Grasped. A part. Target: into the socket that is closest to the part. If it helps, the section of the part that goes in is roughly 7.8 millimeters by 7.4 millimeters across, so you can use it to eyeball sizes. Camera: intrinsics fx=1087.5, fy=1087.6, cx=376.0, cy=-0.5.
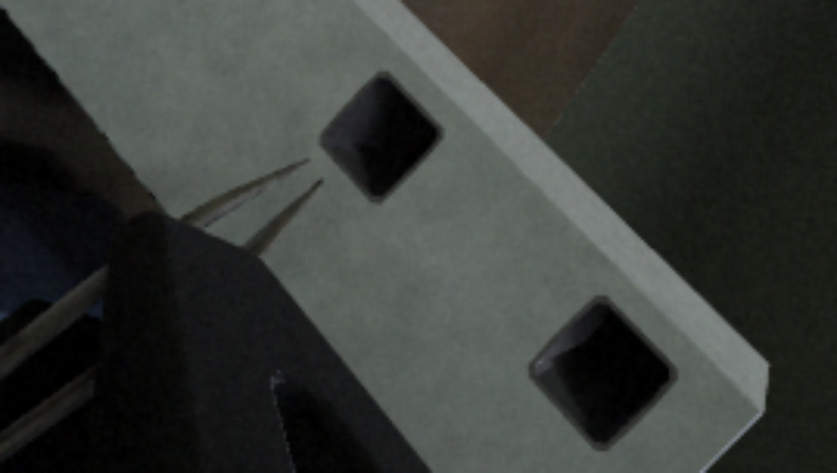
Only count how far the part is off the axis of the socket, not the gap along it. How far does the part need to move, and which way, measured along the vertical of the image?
6.2 mm toward the top

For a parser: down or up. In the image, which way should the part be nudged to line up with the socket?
up

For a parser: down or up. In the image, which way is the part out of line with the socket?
down

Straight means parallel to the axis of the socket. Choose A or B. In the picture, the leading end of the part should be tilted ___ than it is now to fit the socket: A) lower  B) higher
A

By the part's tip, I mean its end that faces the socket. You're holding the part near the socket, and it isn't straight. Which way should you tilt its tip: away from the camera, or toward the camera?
toward

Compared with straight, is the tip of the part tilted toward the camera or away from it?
The tip is tilted 11° away from the camera.

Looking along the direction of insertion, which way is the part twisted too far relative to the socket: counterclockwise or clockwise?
clockwise

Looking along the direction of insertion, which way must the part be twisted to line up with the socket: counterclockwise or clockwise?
counterclockwise

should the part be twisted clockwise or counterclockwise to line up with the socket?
counterclockwise
